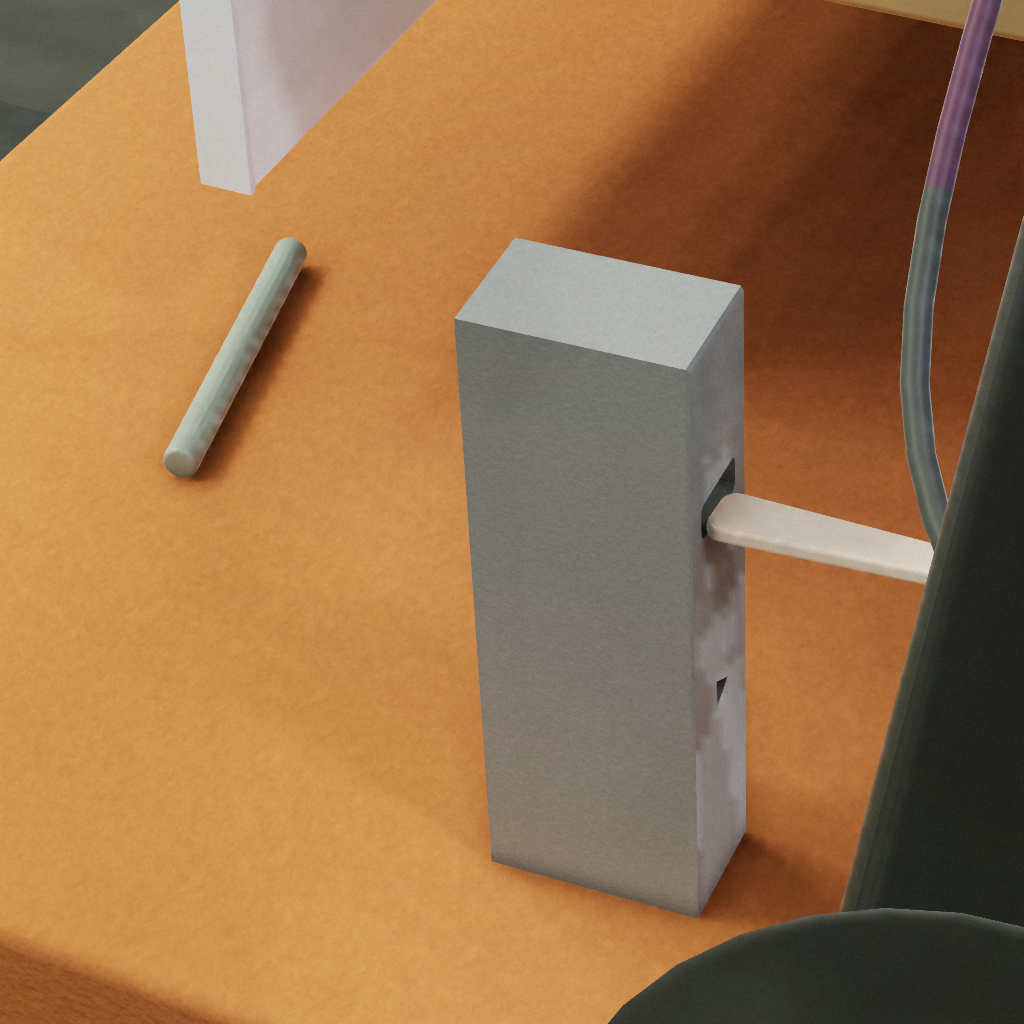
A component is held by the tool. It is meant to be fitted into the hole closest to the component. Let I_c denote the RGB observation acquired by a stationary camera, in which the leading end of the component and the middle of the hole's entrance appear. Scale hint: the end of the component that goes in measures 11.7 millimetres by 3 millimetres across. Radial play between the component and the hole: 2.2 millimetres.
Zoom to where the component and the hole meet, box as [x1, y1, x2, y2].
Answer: [630, 340, 960, 670]
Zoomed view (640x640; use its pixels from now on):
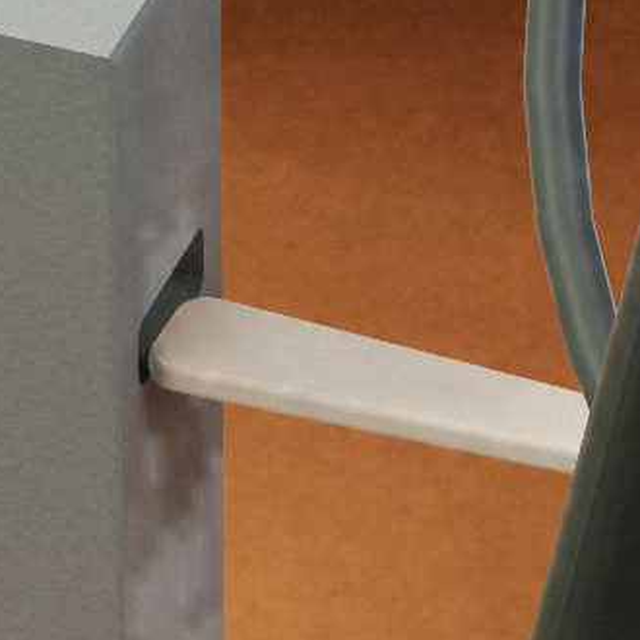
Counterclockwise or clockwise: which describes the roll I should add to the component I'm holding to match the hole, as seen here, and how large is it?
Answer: Counterclockwise, 3°.
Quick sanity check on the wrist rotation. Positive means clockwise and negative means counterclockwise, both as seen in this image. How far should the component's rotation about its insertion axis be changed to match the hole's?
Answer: -3°
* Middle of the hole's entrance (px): (171, 306)
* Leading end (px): (163, 336)
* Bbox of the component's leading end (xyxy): [140, 290, 186, 383]
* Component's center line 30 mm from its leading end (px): (481, 411)
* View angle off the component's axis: 72°
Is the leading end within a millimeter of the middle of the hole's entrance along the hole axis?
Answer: Yes
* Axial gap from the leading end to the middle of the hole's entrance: 0 mm
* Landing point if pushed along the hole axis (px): (162, 336)
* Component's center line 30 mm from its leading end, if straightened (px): (483, 412)
